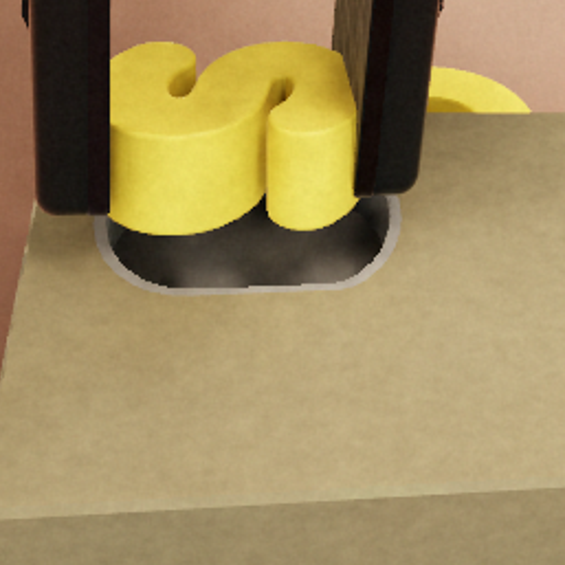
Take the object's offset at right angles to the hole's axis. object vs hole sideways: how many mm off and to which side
1.8 mm, left
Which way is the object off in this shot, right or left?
It's off to the left.
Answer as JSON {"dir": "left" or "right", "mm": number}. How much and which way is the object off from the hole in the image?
{"dir": "left", "mm": 1.8}
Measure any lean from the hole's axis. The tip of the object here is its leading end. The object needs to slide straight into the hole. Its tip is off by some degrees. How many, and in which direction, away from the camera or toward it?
8.5 degrees, toward the camera.
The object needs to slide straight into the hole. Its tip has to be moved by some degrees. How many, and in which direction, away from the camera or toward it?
8.5 degrees, away from the camera.
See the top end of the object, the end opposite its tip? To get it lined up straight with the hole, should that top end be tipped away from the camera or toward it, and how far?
Toward the camera, 8.5 degrees.
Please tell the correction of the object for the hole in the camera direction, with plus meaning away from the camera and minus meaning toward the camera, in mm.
-2.0 mm
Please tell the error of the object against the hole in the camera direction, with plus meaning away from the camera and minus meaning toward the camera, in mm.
+2.0 mm
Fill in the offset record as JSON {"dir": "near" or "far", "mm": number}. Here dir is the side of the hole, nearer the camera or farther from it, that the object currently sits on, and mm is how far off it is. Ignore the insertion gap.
{"dir": "far", "mm": 2.0}
